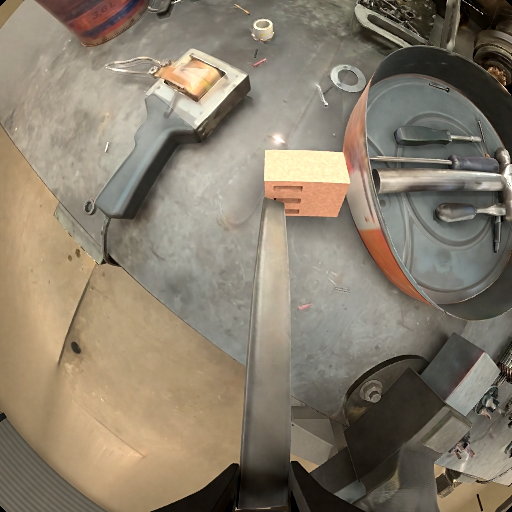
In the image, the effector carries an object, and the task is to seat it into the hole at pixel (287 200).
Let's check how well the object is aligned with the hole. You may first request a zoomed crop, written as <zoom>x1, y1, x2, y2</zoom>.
<zoom>240, 170, 360, 290</zoom>
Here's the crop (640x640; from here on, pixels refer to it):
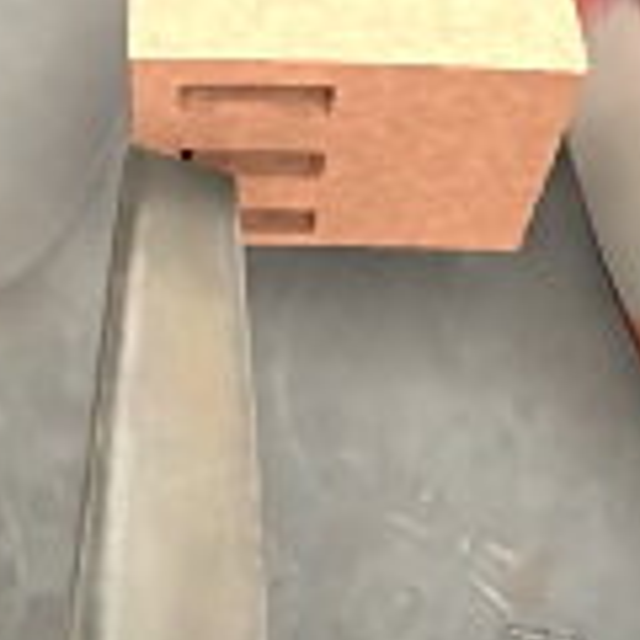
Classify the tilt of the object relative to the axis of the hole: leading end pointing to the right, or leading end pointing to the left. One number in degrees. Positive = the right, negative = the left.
-0.2
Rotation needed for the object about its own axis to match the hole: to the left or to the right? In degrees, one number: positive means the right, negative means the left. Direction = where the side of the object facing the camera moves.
-21.4
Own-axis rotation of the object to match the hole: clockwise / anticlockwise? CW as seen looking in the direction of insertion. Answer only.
anticlockwise
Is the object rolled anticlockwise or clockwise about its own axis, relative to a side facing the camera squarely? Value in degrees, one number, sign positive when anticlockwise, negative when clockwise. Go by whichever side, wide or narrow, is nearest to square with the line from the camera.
-20.1
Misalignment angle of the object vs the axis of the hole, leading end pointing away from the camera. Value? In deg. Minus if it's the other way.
+15.4
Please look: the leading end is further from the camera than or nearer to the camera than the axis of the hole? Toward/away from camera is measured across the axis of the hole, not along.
nearer
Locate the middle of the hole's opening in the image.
(252, 164)
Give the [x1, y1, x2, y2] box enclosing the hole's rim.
[180, 149, 326, 179]
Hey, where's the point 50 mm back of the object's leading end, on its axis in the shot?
(173, 434)
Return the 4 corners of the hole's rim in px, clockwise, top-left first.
(180, 149), (326, 151), (322, 179), (180, 177)
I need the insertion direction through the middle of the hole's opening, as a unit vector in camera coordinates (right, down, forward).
[0.05, -0.92, 0.39]
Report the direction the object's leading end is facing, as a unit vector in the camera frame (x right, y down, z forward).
[0.06, -0.78, 0.62]
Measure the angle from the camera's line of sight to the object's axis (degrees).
39.1°
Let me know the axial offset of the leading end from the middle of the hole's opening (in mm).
3 mm
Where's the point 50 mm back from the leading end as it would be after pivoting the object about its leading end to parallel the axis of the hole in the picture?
(174, 489)
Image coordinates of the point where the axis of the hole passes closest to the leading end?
(252, 178)
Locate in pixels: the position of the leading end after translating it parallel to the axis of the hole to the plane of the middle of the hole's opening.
(179, 155)
